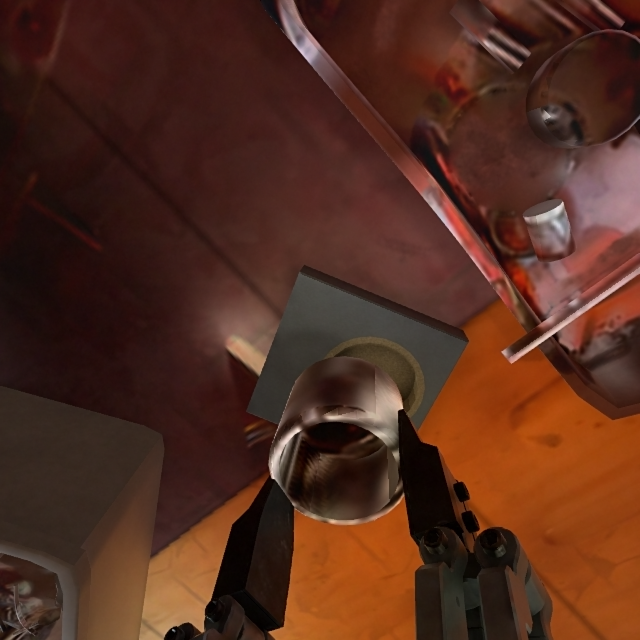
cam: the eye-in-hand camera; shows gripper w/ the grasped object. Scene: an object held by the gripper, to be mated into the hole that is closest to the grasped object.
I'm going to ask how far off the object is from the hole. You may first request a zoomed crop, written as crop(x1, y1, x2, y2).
crop(230, 290, 520, 580)
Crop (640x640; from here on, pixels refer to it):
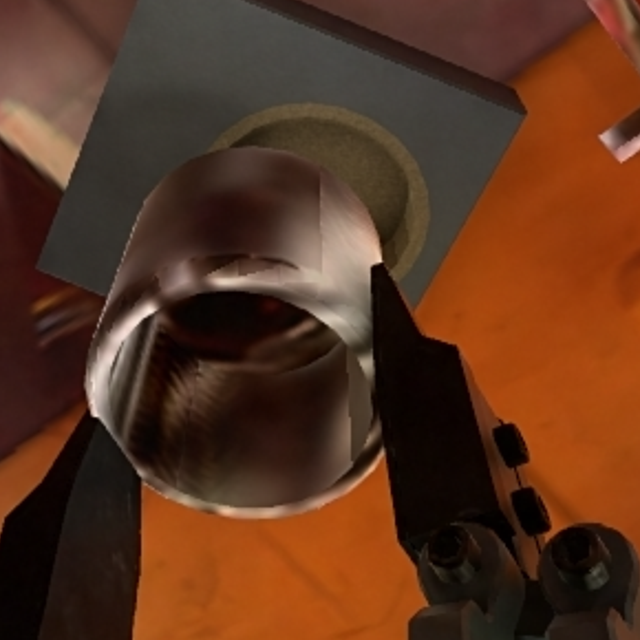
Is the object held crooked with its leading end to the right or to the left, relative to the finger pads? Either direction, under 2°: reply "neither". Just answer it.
neither
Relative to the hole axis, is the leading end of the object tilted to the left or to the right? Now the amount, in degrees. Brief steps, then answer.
Leading end at [254, 260]
30 mm back along its center line: [243, 346]
If it were straight, that would be at [245, 346]
The difference has a component of 2.1 px to the left
At about 5.5 px/mm, that's 2.1 / 5.5 = 0.4 mm
Its tail end leans asin(0.4 / 30) = 1° that way, so its leading end points to the right
Final answer: 1° right
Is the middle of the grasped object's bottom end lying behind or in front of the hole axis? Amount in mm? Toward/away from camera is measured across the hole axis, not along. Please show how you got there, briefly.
Leading end at [254, 260], hole at [307, 213]
Gap along the axis ≈ 44.4 mm
Pushed straight in, it lands at [264, 169]
Its miss has a component of 41.4 px toward the viewer
Scale that way ≈ 3.49 px/mm
Offset = 41.4 / 3.49 = 11.9 mm
Final answer: 11.9 mm in front
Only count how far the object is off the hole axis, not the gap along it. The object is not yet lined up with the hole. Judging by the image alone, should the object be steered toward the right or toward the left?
Toward the right
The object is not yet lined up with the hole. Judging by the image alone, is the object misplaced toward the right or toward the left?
Toward the left
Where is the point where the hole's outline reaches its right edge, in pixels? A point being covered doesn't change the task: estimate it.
[414, 220]
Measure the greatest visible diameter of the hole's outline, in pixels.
213
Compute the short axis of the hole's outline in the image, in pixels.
186
